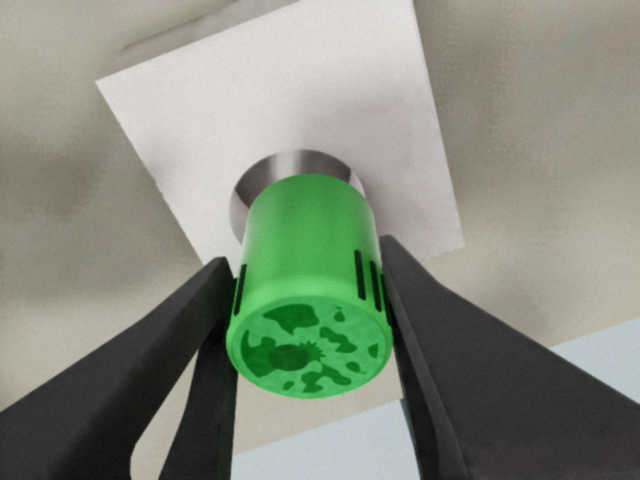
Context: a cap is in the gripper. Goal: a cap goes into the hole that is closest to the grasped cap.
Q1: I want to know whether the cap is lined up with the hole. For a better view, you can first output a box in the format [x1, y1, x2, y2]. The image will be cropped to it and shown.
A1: [160, 50, 480, 370]
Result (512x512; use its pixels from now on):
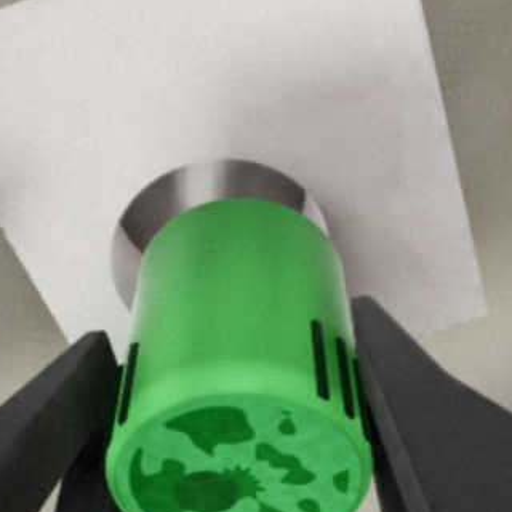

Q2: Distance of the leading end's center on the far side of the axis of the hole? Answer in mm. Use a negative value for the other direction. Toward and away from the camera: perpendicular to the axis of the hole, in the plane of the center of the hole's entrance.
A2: 3.1

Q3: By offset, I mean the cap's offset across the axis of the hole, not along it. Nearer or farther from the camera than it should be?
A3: farther

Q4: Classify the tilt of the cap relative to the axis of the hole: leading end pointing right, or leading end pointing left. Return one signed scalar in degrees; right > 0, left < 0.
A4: 7

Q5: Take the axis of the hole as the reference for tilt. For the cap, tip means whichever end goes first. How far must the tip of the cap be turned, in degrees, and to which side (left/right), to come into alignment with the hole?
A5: 7 degrees, left

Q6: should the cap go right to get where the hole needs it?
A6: no

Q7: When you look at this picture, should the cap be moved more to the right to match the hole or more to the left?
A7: left

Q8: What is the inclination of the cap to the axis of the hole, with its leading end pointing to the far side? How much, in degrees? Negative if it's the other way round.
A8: -4
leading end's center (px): [241, 284]
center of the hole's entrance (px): [221, 261]
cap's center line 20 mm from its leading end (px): [240, 359]
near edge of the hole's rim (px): [203, 160]
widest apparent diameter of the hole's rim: 220 px
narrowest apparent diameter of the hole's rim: 190 px
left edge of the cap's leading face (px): [140, 295]
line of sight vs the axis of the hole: 31 degrees
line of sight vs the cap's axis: 37 degrees
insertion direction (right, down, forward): [-0.11, -0.55, 0.83]
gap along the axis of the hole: 4.2 mm
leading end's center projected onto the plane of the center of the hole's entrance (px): [239, 272]
